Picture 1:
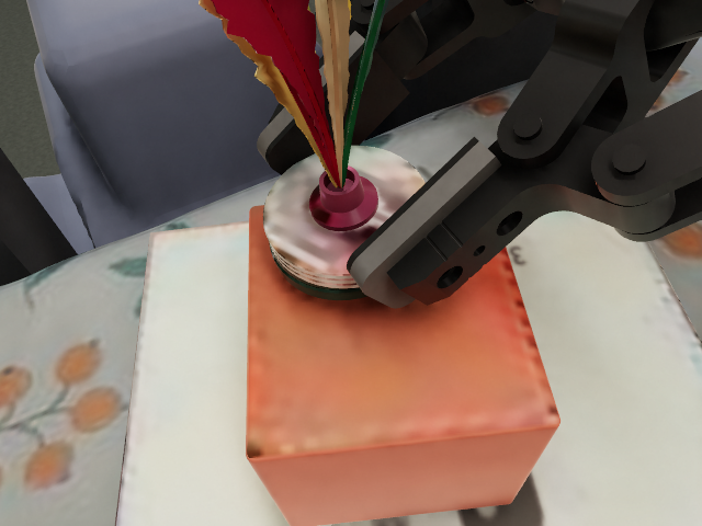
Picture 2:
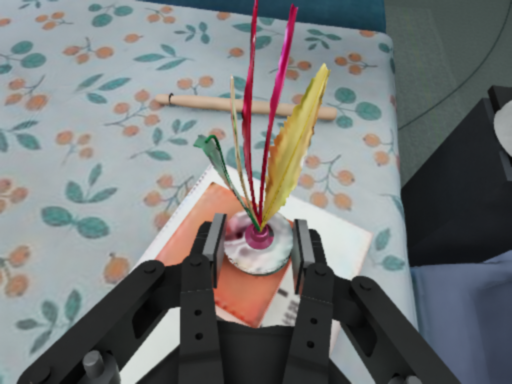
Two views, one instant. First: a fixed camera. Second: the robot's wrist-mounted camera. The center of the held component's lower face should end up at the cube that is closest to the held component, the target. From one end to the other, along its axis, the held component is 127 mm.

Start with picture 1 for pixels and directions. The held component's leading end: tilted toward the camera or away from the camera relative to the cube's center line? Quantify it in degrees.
Away, 2°
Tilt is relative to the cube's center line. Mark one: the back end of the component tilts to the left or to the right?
left
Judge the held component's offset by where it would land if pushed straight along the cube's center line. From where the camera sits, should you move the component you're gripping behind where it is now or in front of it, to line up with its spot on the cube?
In front
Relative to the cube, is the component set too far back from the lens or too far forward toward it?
Too far back from the lens, 15.5 mm.
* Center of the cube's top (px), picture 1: (383, 297)
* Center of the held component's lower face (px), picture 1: (347, 235)
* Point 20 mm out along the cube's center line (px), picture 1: (381, 248)
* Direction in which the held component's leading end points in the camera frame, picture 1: [0.13, 0.56, 0.82]
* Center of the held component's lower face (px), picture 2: (259, 244)
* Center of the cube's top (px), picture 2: (231, 245)
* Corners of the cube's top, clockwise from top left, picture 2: (212, 179), (307, 228), (256, 329), (149, 264)
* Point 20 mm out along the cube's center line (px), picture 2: (229, 233)
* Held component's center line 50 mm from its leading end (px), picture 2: (264, 200)
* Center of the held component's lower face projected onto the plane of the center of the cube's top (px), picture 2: (259, 248)
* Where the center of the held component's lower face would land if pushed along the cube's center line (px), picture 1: (349, 250)
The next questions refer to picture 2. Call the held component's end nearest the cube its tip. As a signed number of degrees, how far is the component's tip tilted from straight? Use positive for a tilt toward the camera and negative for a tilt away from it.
+4°
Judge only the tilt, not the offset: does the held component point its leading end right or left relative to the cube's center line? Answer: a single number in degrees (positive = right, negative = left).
-1
